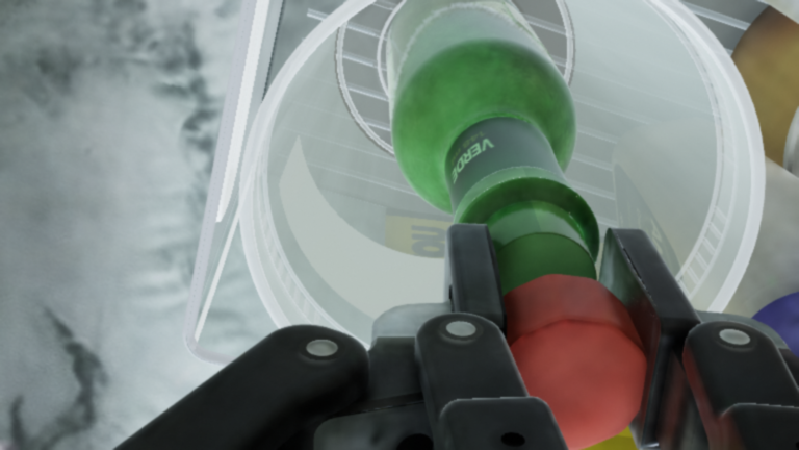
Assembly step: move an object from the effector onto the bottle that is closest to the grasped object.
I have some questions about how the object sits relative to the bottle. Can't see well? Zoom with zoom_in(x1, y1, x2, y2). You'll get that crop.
zoom_in(410, 180, 680, 450)
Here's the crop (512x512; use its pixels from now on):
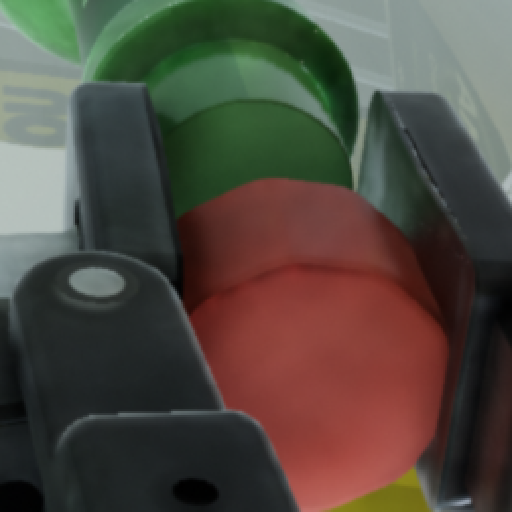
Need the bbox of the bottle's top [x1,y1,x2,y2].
[135, 100, 354, 295]
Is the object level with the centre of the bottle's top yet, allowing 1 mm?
no
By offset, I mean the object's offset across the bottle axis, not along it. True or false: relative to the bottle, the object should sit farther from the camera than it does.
False
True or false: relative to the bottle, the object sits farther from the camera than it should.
True
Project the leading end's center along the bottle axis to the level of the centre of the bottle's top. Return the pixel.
(250, 218)
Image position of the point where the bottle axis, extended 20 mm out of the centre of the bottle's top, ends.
(283, 316)
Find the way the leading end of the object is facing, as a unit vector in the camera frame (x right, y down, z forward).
[-0.01, -0.40, 0.92]
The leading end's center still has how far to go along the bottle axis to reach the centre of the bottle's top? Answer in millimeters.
14.2 mm
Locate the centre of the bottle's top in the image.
(244, 200)
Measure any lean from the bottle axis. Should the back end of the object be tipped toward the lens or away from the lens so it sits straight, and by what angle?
Away from the lens, 2°
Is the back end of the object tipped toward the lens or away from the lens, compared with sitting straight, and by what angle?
Toward the lens, 2°
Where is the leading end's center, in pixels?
(277, 299)
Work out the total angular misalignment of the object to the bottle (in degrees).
2
